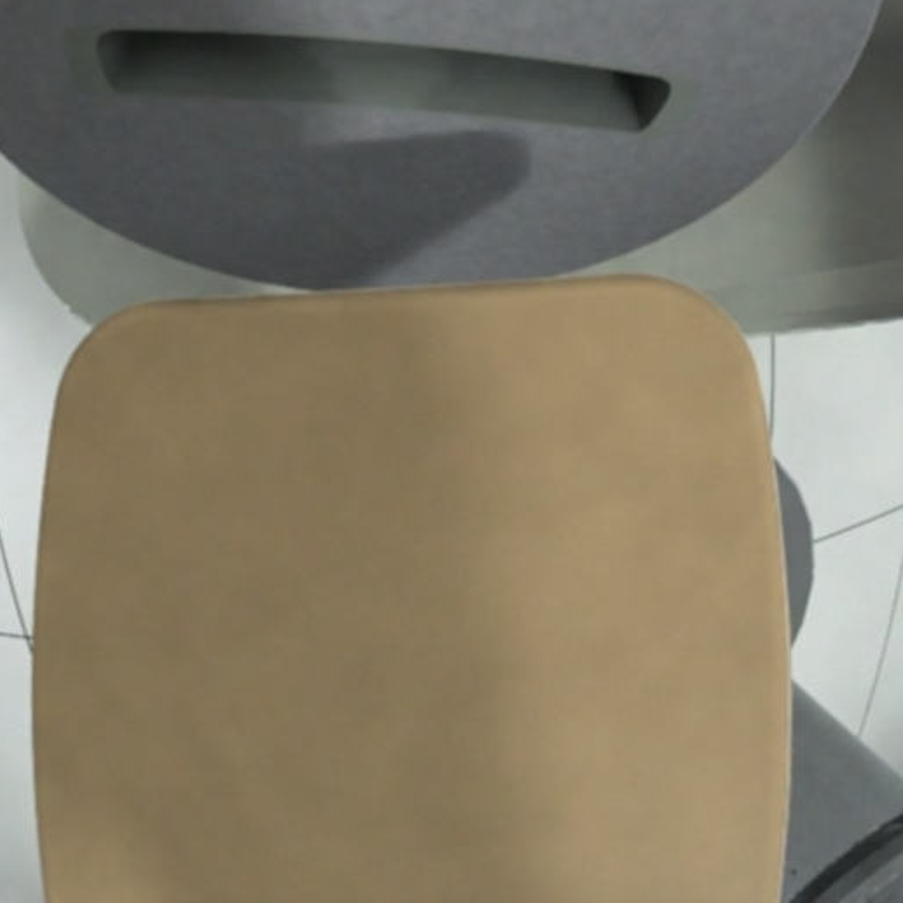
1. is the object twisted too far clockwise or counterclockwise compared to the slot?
counterclockwise
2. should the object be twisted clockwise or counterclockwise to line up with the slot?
clockwise
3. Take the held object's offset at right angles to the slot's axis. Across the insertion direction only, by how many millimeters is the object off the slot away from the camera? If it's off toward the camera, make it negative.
+3 mm
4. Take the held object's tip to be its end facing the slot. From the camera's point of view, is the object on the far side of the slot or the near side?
The far side
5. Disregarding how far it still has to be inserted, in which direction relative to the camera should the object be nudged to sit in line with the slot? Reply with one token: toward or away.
toward
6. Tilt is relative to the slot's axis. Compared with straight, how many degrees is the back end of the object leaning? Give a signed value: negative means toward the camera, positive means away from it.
+3°
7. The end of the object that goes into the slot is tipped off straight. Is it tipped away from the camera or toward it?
toward
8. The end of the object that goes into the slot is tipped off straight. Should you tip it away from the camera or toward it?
away
